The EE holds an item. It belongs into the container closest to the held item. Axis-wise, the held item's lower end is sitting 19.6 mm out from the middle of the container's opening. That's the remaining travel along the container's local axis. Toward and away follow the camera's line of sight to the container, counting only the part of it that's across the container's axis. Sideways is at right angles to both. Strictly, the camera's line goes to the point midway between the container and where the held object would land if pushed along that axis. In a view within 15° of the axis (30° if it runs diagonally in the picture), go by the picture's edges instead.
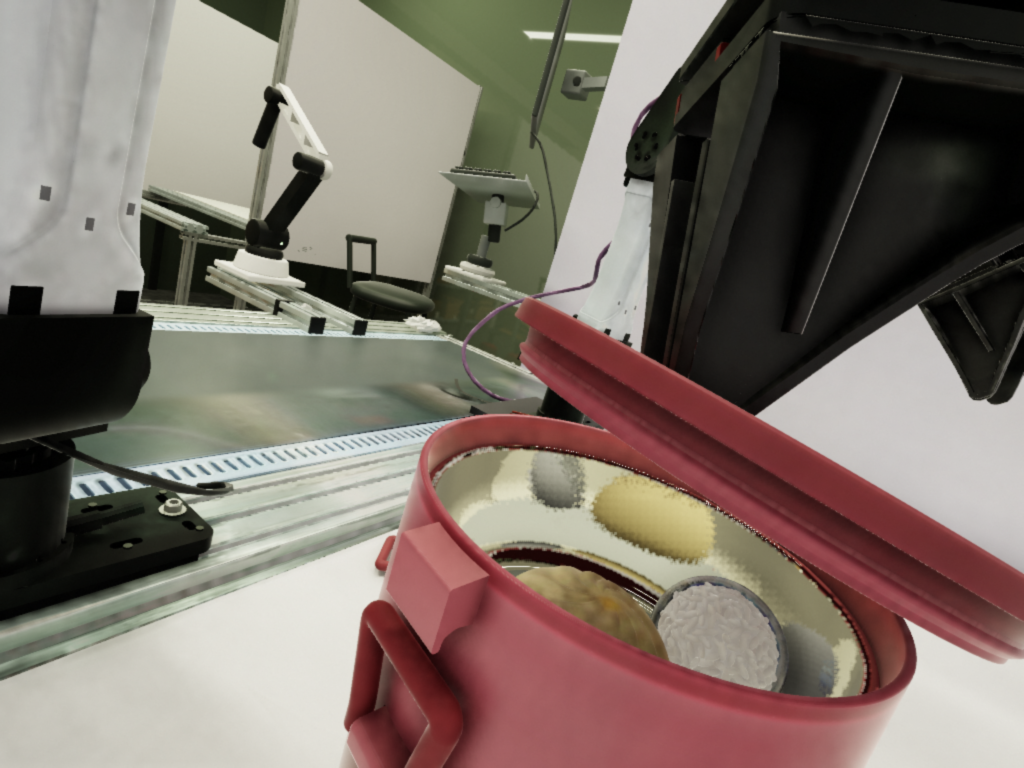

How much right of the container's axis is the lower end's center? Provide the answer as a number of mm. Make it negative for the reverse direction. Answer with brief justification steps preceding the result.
Lower end at (721, 477), container at (648, 507)
Gap along the axis ≈ 19.6 mm
Pushed straight in, it lands at (695, 537)
Its miss has a component of 54.7 px right
Scale that way ≈ 3.55 px/mm
Offset = 54.7 / 3.55 = 15.4 mm
=> 15.4
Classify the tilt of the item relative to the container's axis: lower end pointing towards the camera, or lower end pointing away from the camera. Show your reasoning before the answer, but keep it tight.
If it were straight, the item would be seen about 75° from end-on
It's seen about 86° from end-on
Its back end leans 86 - 75 = 11° away from the camera, so its lower end points towards the camera
=> towards
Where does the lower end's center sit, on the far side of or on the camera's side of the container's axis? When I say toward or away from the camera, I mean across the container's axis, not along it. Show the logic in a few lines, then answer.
Lower end at (721, 477), container at (648, 507)
Gap along the axis ≈ 19.6 mm
Pushed straight in, it lands at (695, 537)
Its miss has a component of 7.4 px towards the camera
Scale that way ≈ 1.21 px/mm
Offset = 7.4 / 1.21 = 6.1 mm
=> camera's side
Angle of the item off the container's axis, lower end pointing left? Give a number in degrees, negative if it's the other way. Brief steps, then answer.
Lower end at (721, 477)
10 mm back along its center line: (740, 447)
If it were straight, that would be at (734, 445)
The difference has a component of 6.9 px right
At about 3.9 px/mm, that's 6.9 / 3.9 = 1.8 mm
Its back end leans asin(1.8 / 10) = 10° that way, so its lower end points left
=> 10
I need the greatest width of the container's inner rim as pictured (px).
521 px
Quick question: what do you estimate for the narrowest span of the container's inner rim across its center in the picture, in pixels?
188 px
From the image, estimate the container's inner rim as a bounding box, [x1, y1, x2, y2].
[429, 415, 905, 696]
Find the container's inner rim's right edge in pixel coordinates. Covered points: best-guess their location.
(900, 621)
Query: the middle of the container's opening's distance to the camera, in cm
17.8 cm
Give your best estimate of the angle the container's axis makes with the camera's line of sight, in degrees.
69°
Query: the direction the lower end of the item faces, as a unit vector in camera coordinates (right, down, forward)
[-0.51, 0.85, 0.12]
